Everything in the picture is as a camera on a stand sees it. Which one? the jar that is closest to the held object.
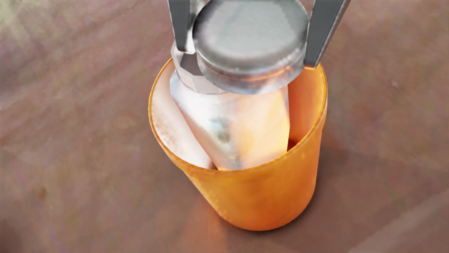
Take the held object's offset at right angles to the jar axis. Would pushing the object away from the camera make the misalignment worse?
No
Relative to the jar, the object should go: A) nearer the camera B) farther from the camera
B
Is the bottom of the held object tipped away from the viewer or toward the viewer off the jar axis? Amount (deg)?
1.2° away
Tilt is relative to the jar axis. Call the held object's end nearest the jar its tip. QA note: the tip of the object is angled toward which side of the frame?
Left
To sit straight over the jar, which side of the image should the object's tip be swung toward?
Right
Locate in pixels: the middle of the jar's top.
[214, 43]
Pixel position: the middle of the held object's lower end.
[252, 49]
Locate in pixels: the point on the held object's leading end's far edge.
[241, 10]
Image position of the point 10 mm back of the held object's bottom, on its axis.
[250, 30]
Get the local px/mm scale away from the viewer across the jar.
1.8
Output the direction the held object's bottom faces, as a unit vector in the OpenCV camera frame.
[0.13, 0.53, 0.84]
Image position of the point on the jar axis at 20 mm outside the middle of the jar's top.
[202, 6]
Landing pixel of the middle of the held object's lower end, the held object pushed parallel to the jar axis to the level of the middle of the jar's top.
[254, 57]
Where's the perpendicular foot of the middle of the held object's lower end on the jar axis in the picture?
[212, 36]
